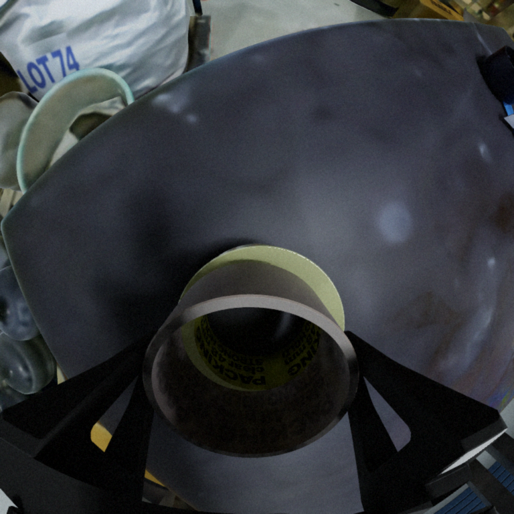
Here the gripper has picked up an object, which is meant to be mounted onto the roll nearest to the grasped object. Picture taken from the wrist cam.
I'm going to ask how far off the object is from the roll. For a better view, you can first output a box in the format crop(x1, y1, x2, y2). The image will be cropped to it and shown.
crop(140, 194, 460, 514)
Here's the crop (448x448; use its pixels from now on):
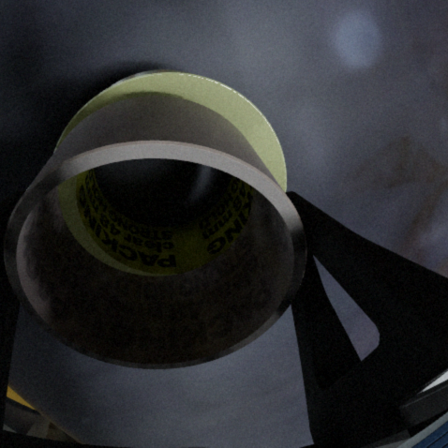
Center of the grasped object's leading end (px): (155, 202)
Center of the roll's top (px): (169, 196)
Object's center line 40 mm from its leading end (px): (155, 268)
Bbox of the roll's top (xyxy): [48, 72, 287, 293]
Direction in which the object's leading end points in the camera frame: [-0.02, -0.19, 0.98]
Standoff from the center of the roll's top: 6.5 mm
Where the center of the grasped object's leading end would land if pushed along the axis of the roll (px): (155, 196)
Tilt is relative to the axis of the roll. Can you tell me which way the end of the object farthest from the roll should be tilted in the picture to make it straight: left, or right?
Right
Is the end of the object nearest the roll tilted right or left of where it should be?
right
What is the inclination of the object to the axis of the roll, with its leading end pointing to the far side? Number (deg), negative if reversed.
-6
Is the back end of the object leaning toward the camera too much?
No
